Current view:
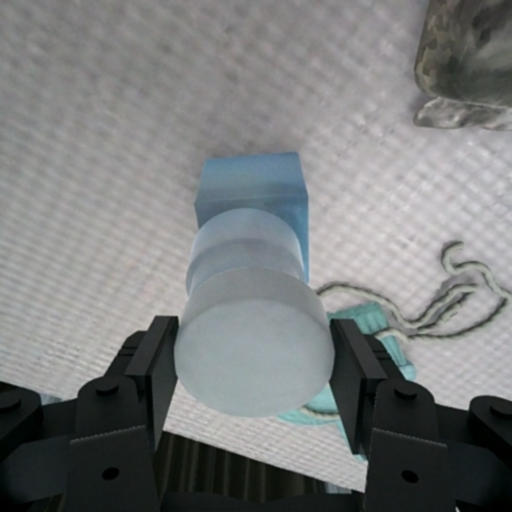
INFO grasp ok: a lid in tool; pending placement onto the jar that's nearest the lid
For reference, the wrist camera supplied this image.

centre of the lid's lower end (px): (254, 327)
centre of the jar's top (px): (245, 314)
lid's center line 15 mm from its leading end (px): (254, 357)
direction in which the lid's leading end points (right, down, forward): [0.00, -0.50, 0.86]
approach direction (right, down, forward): [-0.01, -0.58, 0.81]
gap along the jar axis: 14.8 mm
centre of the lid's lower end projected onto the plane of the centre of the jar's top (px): (253, 298)
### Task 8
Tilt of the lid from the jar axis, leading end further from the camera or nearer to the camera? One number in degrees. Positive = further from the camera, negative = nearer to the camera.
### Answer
5
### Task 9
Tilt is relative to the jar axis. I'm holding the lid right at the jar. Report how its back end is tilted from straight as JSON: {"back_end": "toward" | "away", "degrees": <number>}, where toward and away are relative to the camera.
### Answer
{"back_end": "toward", "degrees": 5}
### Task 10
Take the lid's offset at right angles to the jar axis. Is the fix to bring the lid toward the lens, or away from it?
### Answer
Away from the lens, 8.1 mm.
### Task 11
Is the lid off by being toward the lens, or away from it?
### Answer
Toward the lens, 8.1 mm.
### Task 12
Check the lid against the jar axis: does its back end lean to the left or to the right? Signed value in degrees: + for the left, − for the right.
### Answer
1
